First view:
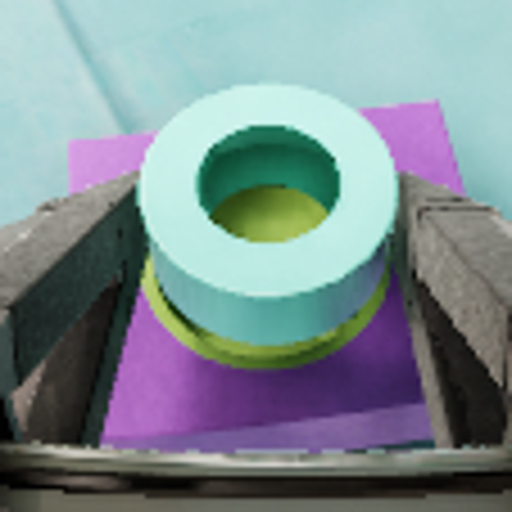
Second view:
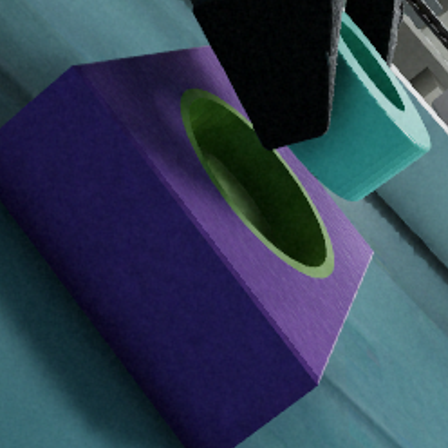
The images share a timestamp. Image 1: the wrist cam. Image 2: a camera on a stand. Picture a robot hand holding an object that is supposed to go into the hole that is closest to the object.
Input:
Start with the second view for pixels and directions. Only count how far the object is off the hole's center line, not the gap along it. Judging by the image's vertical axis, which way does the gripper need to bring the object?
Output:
Down

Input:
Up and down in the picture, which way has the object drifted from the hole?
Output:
Up

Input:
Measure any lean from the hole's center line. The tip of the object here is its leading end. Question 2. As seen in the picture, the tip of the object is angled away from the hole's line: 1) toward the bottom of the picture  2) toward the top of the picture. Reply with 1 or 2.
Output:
2

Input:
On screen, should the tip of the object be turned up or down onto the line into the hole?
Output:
down

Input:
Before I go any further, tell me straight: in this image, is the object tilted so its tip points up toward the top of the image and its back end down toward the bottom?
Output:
Yes
